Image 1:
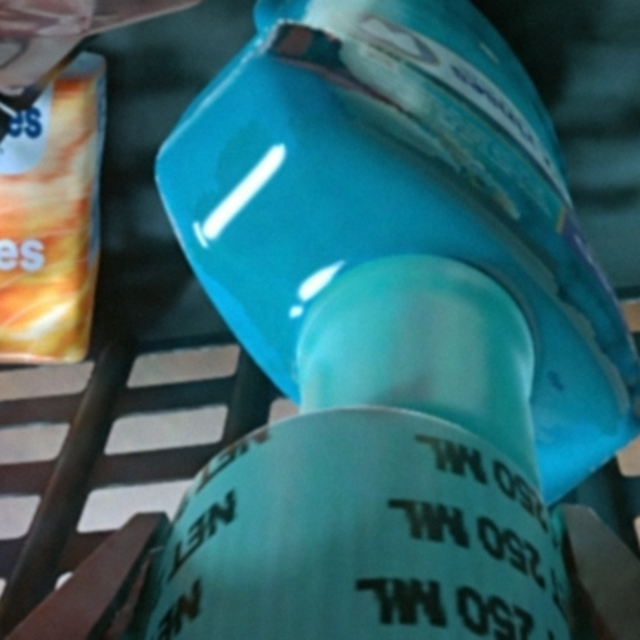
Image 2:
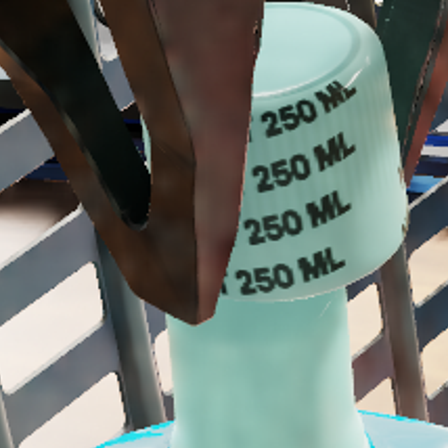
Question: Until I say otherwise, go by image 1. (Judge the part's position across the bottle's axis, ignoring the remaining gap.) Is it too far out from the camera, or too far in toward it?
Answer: Too far in toward the camera, 2 mm.

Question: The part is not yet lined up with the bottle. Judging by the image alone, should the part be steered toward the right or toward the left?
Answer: Toward the right

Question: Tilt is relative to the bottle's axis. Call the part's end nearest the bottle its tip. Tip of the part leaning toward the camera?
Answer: Yes
